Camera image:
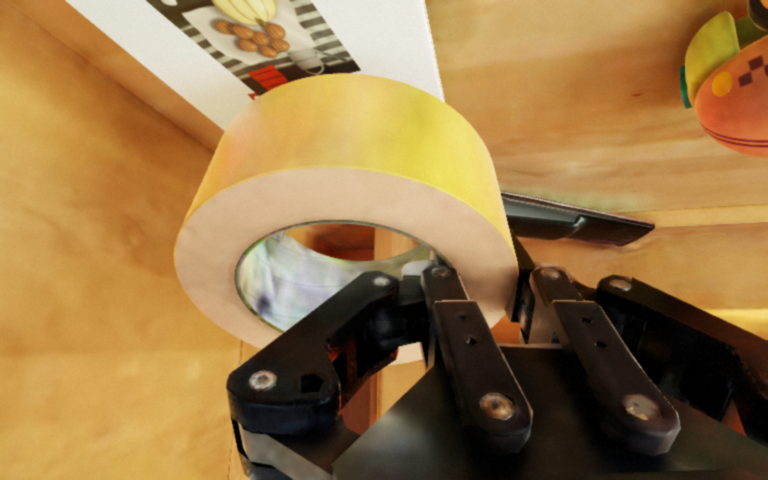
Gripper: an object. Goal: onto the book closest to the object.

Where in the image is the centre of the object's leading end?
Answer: [356, 205]
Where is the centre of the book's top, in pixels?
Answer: [321, 111]
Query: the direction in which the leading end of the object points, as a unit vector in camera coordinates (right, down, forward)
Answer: [0.03, -0.76, 0.65]
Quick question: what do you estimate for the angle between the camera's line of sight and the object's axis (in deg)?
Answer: 45°
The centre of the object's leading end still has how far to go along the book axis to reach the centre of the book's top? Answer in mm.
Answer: 41.3 mm
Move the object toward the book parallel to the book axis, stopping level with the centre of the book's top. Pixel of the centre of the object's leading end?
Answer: [358, 120]
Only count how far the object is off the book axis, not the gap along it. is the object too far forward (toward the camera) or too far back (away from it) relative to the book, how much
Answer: too far back, 4.4 mm
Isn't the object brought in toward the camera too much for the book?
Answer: No
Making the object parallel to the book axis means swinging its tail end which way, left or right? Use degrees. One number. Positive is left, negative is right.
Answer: -4
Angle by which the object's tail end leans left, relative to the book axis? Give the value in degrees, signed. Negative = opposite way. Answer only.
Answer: 4
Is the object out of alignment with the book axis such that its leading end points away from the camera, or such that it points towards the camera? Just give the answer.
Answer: away
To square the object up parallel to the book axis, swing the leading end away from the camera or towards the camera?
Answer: towards
